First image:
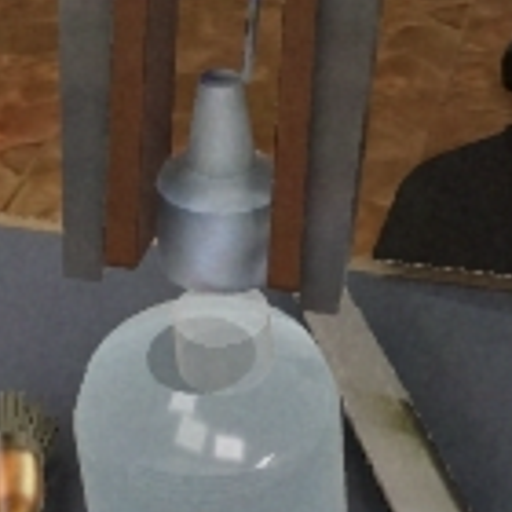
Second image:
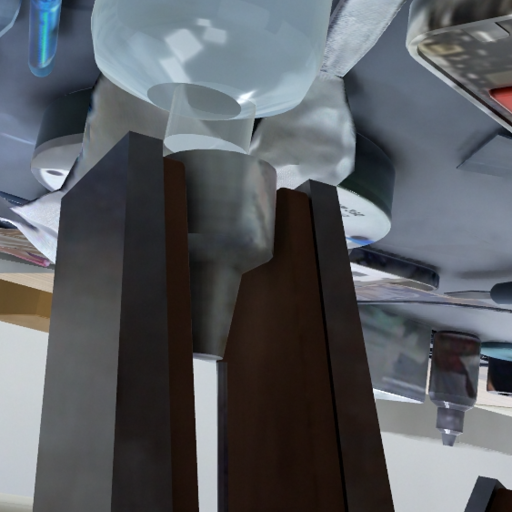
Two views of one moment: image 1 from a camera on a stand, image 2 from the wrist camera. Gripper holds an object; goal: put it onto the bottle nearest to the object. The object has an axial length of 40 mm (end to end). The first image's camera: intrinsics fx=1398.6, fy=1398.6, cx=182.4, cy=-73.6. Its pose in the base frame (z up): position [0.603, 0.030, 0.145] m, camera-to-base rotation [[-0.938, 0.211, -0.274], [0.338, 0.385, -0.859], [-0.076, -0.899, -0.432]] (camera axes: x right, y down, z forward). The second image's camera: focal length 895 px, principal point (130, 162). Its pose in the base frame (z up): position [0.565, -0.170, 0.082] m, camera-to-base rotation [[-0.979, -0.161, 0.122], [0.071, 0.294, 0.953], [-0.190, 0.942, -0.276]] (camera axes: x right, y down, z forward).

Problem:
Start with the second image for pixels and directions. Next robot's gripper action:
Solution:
Swing the object's tail end 5° left and 4° farther from the camera, pivoting on its leading end. Move the object 1.6 mm left and 3.9 mm farther from the camera. Then push it straight on.
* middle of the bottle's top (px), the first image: (221, 311)
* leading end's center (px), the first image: (221, 256)
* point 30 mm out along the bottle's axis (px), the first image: (199, 49)
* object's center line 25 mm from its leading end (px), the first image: (220, 28)
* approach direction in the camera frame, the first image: [0.08, 0.90, 0.43]
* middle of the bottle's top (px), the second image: (205, 150)
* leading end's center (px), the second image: (216, 171)
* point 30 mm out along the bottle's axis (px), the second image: (157, 421)
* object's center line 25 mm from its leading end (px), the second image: (198, 410)
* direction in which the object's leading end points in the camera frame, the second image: [0.11, -0.93, 0.35]
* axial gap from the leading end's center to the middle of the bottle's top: 3.4 mm
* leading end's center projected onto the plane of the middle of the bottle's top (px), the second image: (221, 141)
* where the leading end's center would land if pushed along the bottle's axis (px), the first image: (223, 282)
